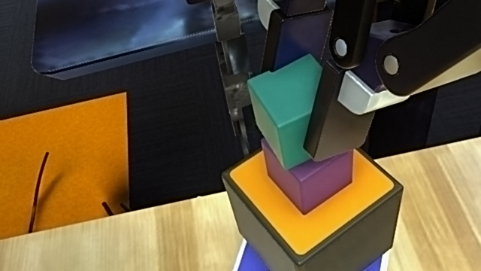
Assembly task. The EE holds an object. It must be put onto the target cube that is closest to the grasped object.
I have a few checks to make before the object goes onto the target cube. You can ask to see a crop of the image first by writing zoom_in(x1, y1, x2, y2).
zoom_in(230, 60, 410, 240)
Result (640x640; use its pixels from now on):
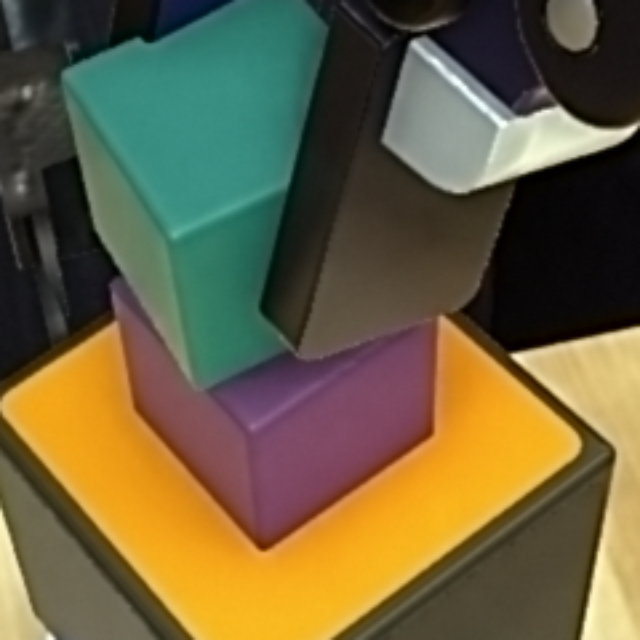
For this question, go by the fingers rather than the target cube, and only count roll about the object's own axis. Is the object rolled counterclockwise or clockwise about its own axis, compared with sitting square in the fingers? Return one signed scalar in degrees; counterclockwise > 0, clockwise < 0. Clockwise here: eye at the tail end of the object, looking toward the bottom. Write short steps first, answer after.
Across its bottom, its midline runs from (143, 309) to (354, 212)
Square in the fingers, that would run from (148, 317) to (348, 205)
So it's rolled about 5° clockwise
Answer: -5
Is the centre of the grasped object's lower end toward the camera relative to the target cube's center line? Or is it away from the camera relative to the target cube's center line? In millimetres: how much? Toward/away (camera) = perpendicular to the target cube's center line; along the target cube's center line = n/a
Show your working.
Bottom at (249, 260), target cube at (271, 290)
Gap along the axis ≈ 1.3 mm
Pushed straight on, it lands at (250, 268)
Its miss has a component of 23.8 px away from the camera
Scale that way ≈ 7.49 px/mm
Offset = 23.8 / 7.49 = 3.2 mm
Answer: away, 3.2 mm
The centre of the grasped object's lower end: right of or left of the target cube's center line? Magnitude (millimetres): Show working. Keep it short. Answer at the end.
Bottom at (249, 260), target cube at (271, 290)
Gap along the axis ≈ 1.3 mm
Pushed straight on, it lands at (250, 268)
Its miss has a component of 19.2 px left
Scale that way ≈ 9.52 px/mm
Offset = 19.2 / 9.52 = 2.0 mm
Answer: left, 2.0 mm
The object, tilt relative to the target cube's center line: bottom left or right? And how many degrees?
right, 1°
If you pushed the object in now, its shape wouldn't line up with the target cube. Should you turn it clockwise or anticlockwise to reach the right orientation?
Turn it anticlockwise.
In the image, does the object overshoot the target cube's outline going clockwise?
Yes.
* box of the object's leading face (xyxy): [93, 137, 416, 396]
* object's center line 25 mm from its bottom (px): (229, 98)
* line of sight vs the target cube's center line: 38°
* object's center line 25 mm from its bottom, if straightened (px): (235, 97)
